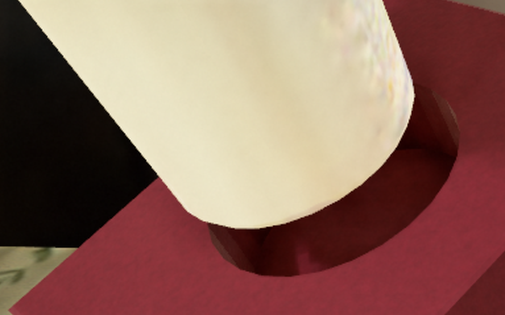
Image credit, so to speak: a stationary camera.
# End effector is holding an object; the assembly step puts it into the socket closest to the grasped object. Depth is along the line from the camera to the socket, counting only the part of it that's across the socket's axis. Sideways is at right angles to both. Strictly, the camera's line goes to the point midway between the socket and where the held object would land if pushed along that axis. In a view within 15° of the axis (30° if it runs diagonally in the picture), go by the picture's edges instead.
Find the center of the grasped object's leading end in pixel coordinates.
(298, 142)
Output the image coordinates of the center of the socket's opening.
(330, 170)
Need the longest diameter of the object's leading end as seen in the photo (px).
248 px
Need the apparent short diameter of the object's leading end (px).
133 px
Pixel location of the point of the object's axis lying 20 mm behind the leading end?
(255, 67)
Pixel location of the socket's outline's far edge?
(292, 107)
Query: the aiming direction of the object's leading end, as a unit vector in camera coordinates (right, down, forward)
[0.35, 0.67, 0.66]
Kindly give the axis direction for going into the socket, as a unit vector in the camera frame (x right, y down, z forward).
[0.35, 0.64, 0.68]
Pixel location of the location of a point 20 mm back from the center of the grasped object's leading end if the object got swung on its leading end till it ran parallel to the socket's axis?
(255, 70)
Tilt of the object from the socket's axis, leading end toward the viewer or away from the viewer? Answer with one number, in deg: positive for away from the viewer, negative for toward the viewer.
-2
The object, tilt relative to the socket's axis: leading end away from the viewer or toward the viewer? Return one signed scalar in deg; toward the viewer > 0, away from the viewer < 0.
2
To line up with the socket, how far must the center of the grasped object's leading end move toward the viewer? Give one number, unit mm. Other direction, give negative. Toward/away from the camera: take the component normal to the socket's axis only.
8.4
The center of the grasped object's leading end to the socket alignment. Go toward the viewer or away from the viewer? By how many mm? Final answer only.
toward, 8.4 mm
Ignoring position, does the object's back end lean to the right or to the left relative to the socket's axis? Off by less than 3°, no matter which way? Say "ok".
ok
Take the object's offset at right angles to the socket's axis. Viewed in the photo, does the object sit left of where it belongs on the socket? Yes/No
Yes
